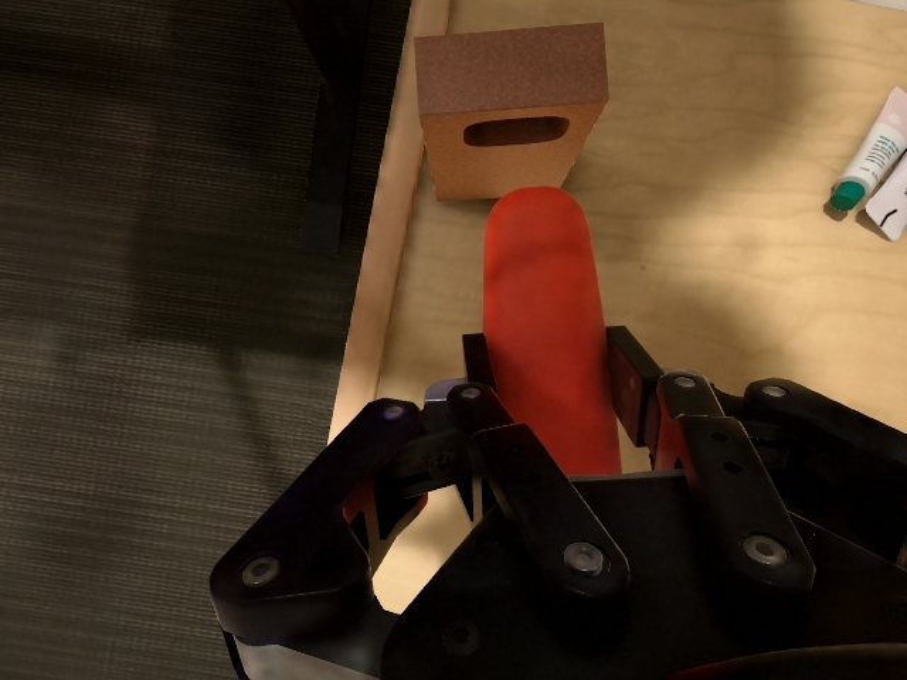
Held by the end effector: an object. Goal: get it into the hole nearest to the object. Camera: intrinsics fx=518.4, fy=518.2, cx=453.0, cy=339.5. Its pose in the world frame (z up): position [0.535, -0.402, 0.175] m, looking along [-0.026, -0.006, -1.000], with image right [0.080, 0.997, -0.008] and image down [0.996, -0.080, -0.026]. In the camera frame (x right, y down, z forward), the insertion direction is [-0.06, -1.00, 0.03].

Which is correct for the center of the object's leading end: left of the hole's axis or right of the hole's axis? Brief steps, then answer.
Leading end at (532, 191), hole at (515, 132)
Gap along the axis ≈ 21.3 mm
Pushed straight in, it lands at (527, 128)
Its miss has a component of 12.5 px right
Scale that way ≈ 3.01 px/mm
Offset = 12.5 / 3.01 = 4.2 mm
So: Right
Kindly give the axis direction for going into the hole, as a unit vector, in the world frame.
[-1.00, 0.02, 0.00]
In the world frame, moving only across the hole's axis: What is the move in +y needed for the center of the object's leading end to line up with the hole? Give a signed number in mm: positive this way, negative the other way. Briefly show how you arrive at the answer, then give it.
Move right ≈ -4.2 mm, along [0.01, 0.99, 0.15]
Move away from the camera ≈ 2.2 mm, along [0.00, 0.15, -0.99]
y: -4.2 × 0.99 + 2.2 × 0.15 = -3.8 mm
So: -3.8
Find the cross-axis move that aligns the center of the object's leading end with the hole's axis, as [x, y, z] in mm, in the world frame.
[-0.1, -3.8, -2.8]
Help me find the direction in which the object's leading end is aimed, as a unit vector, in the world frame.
[-1.00, 0.02, -0.05]
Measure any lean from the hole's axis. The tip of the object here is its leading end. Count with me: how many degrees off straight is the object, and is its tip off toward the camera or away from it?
3 degrees, away from the camera.
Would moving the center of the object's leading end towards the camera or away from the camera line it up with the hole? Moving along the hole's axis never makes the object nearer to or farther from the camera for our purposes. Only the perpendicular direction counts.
Away
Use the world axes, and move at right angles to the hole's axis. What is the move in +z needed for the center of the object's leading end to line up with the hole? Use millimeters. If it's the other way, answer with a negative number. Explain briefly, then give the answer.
Move right ≈ -4.2 mm, along [0.01, 0.99, 0.15]
Move away from the camera ≈ 2.2 mm, along [0.00, 0.15, -0.99]
z: -4.2 × 0.15 + 2.2 × -0.99 = -2.8 mm
So: -2.8
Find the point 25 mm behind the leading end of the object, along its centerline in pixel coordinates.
(537, 265)
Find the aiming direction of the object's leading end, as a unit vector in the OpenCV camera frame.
[-0.06, -1.00, 0.08]
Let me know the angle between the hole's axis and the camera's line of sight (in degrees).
67
